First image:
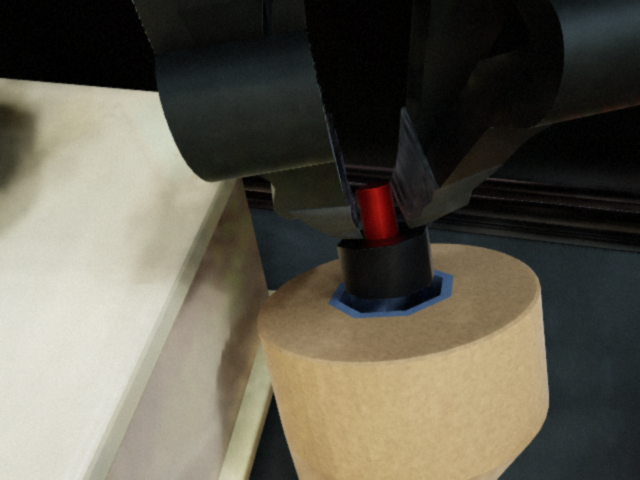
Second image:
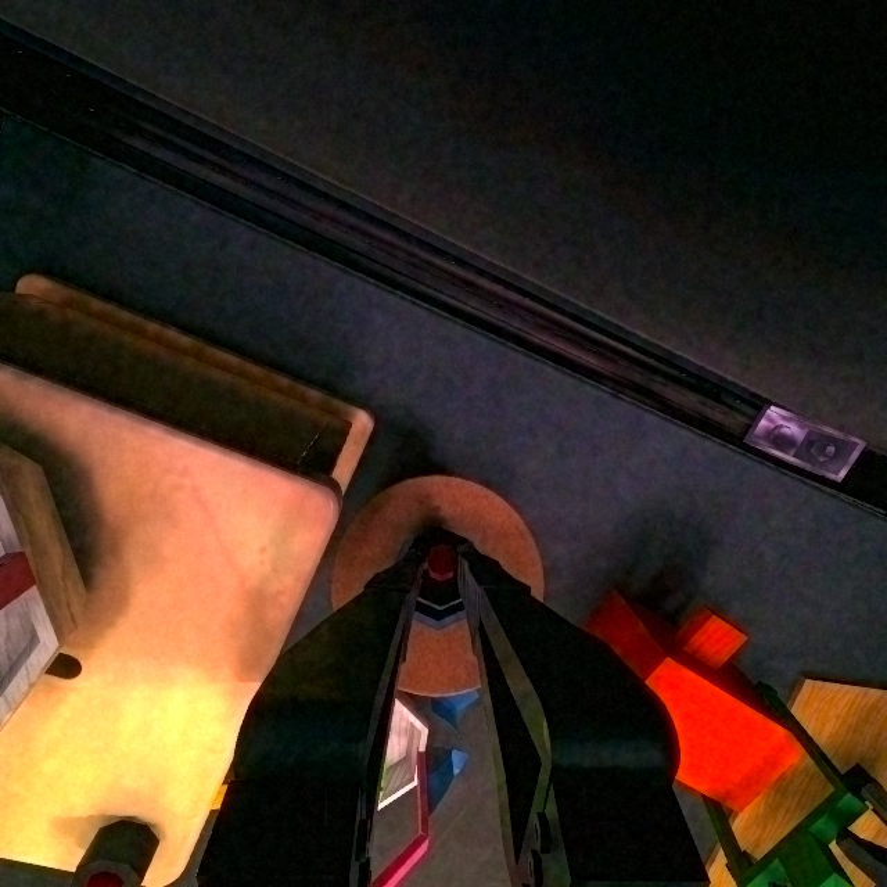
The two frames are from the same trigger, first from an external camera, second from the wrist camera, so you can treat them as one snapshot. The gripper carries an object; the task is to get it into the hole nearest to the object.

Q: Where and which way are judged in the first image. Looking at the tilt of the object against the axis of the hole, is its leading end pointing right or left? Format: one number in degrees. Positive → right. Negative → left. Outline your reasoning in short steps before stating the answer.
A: Leading end at (390, 282)
20 mm back along its center line: (378, 215)
If it were straight, that would be at (379, 215)
The difference has a component of 1.3 px left
At about 3.68 px/mm, that's 1.3 / 3.68 = 0.4 mm
Its back end leans asin(0.4 / 20) = 1° that way, so its leading end points right
Answer: 1
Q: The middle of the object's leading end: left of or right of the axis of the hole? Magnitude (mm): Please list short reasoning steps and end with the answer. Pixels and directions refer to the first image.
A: Leading end at (390, 282), hole at (390, 289)
Gap along the axis ≈ 1.3 mm
Pushed straight in, it lands at (391, 287)
Its miss has a component of 0.9 px right
Scale that way ≈ 3.56 px/mm
Offset = 0.9 / 3.56 = 0.3 mm
Answer: 0.3 mm right
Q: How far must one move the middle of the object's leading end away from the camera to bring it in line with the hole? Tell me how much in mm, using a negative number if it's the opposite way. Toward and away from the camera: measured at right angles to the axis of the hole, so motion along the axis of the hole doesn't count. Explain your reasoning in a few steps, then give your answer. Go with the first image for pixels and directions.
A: Leading end at (390, 282), hole at (390, 289)
Gap along the axis ≈ 1.3 mm
Pushed straight in, it lands at (391, 287)
Its miss has a component of 2.3 px away from the camera
Scale that way ≈ 1.38 px/mm
Offset = 2.3 / 1.38 = 1.7 mm
Answer: -1.7
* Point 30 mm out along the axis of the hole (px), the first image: (373, 186)
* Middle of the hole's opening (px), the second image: (438, 576)
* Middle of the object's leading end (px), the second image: (440, 571)
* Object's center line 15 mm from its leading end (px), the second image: (441, 565)
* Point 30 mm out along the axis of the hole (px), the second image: (441, 569)
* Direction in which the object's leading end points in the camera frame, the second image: [-0.03, 0.39, 0.92]
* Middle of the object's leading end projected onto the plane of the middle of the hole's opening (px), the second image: (440, 572)
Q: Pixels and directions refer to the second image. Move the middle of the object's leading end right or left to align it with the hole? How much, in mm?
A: 0.5 mm left
